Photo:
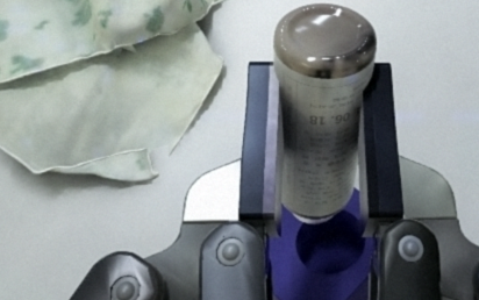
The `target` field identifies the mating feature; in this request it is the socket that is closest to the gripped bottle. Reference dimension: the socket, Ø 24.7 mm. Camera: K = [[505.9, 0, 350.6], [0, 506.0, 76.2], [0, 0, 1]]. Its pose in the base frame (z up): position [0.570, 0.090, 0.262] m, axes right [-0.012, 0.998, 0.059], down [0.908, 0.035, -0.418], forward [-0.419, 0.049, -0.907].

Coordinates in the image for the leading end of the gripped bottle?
[313, 201]
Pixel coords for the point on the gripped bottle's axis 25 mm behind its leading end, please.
[317, 153]
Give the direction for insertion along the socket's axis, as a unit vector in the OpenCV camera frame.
[0.08, 0.72, 0.69]
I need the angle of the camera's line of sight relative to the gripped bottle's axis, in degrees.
33°
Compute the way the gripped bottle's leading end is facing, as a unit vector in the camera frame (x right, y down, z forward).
[-0.09, 0.72, 0.69]
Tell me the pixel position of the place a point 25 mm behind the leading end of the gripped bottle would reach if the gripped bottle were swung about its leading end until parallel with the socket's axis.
[302, 154]
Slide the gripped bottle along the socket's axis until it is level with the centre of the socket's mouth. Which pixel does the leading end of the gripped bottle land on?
[322, 237]
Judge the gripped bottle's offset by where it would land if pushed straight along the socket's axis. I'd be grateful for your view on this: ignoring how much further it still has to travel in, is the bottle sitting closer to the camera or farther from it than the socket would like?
farther
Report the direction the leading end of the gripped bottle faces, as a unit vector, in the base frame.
[0.37, -0.03, -0.93]
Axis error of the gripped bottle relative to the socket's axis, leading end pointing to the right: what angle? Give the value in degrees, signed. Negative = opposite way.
-10
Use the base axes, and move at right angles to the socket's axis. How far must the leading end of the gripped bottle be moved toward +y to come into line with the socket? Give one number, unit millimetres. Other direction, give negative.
2.7
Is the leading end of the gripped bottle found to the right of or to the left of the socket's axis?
left
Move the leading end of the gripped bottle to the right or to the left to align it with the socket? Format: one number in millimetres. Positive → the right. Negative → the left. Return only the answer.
2.4
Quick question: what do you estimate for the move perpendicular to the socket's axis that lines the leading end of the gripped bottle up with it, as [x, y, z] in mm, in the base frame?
[0.8, 2.7, 0.7]
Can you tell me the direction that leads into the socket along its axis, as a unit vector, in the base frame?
[0.36, 0.14, -0.92]
